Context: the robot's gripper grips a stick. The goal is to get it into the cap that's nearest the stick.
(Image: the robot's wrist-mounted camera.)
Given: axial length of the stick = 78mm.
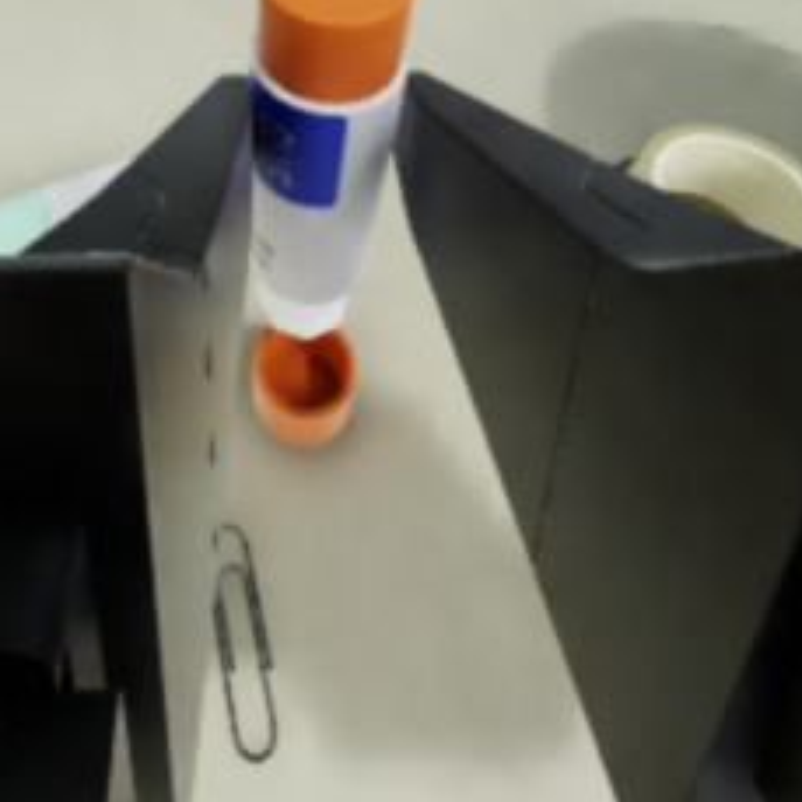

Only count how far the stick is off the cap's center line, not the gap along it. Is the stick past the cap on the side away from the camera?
Yes

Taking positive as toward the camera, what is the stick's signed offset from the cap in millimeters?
-2.5 mm

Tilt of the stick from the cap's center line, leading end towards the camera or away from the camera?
towards

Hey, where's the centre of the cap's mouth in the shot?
(304, 363)

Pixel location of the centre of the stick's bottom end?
(303, 295)

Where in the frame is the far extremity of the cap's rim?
(308, 320)

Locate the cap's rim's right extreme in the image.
(349, 370)

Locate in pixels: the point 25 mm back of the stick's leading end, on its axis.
(310, 221)

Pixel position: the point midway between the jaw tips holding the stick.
(309, 107)

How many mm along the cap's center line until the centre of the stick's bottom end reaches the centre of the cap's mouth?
25.4 mm

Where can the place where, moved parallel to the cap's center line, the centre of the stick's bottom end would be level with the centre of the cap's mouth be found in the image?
(298, 350)

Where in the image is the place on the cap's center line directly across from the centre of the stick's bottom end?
(310, 309)

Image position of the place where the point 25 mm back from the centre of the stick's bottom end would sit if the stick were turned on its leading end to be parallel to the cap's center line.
(308, 226)
